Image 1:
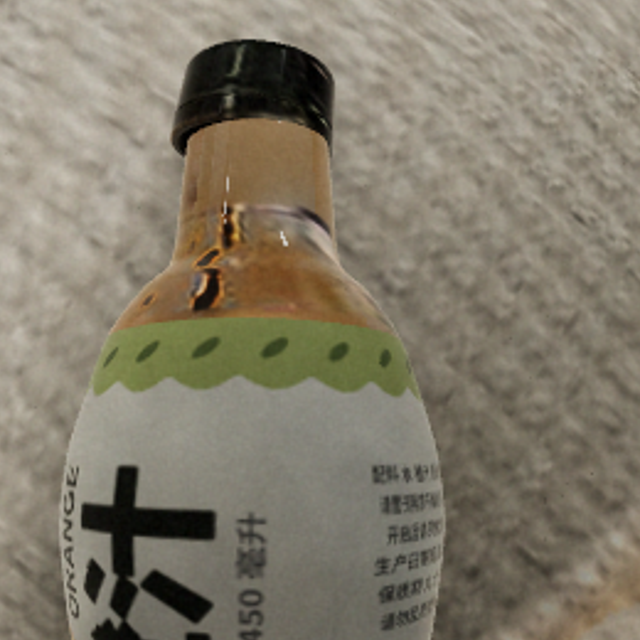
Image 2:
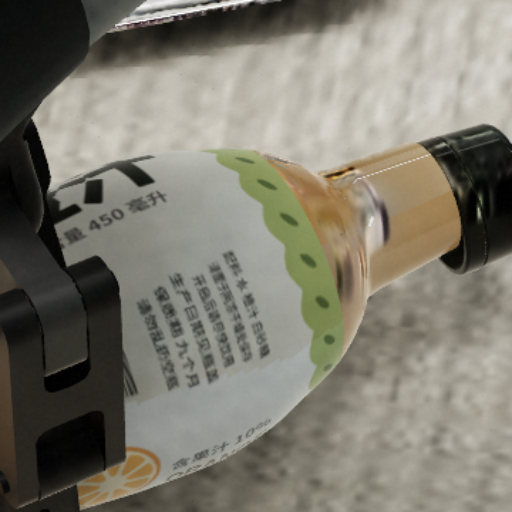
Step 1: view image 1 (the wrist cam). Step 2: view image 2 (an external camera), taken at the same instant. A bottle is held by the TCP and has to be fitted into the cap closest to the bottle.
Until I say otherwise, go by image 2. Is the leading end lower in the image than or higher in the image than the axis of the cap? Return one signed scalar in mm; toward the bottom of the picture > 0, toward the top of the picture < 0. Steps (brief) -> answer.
Leading end at x=431, y=195, cap at x=436, y=210
Gap along the axis ≈ 2.0 mm
Pushed straight in, it lands at x=439, y=192
Its miss has a component of 15.7 px toward the top of the picture
Scale that way ≈ 4.45 px/mm
Offset = 15.7 / 4.45 = 3.5 mm
=> -3.5
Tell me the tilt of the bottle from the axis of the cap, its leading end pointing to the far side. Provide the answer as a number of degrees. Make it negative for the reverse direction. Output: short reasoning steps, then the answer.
Leading end at x=431, y=195
50 mm back along its center line: x=236, y=280
If it were straight, that would be at x=227, y=268
The difference has a component of 4.0 px to the near side
At about 1.12 px/mm, that's 4.0 / 1.12 = 3.6 mm
Its tail end leans asin(3.6 / 50) = 4° that way, so its leading end points to the far side
=> 4
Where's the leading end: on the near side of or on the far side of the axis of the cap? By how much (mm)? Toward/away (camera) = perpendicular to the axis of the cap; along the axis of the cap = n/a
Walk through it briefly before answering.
Image 2: leading end at x=431, y=195, cap at x=436, y=210
Image 1: leading end at x=257, y=146, cap at x=250, y=150
Let g be the gap along the axis, d the offset away from image 2's camera, and s the offset downward in image 2
s ≈ -3.5 mm
In image 2 it looks 0.1 mm out along the axis: 0.96 g + 0.3 d = 0.1
In image 1 it looks 1.2 mm across the axis (right is positive): -0.64 d + 0.77 s = 1.2
Solving: g = 2.0 mm, d = -6.1 mm
=> Near side, 6.1 mm
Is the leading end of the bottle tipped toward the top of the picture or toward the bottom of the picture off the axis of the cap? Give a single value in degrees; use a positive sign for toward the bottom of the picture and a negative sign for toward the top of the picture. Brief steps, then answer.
Leading end at x=431, y=195
50 mm back along its center line: x=236, y=280
If it were straight, that would be at x=227, y=268
The difference has a component of 14.6 px toward the bottom of the picture
At about 4.54 px/mm, that's 14.6 / 4.54 = 3.2 mm
Its tail end leans asin(3.2 / 50) = 4° that way, so its leading end points toward the top of the picture
=> -4
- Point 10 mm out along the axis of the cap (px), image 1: x=244, y=195
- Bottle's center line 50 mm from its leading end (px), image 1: x=253, y=405
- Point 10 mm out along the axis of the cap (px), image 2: x=396, y=224
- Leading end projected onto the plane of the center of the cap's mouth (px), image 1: x=258, y=137
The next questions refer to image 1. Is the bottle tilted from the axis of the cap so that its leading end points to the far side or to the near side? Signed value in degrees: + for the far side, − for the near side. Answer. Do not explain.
1
